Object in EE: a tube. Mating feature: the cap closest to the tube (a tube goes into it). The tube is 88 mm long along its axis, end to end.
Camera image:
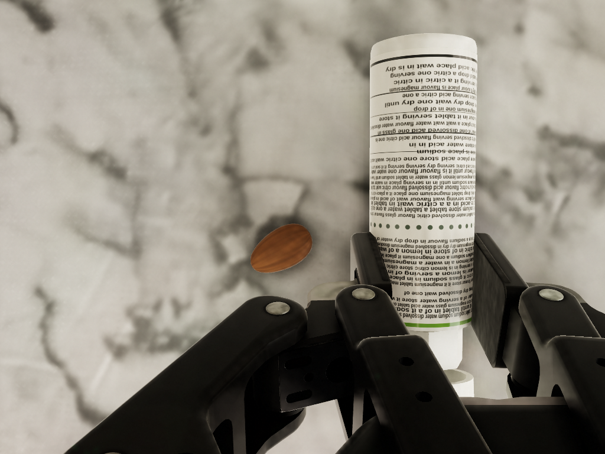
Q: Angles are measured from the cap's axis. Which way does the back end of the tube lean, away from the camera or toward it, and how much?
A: Toward the camera, 7 degrees.
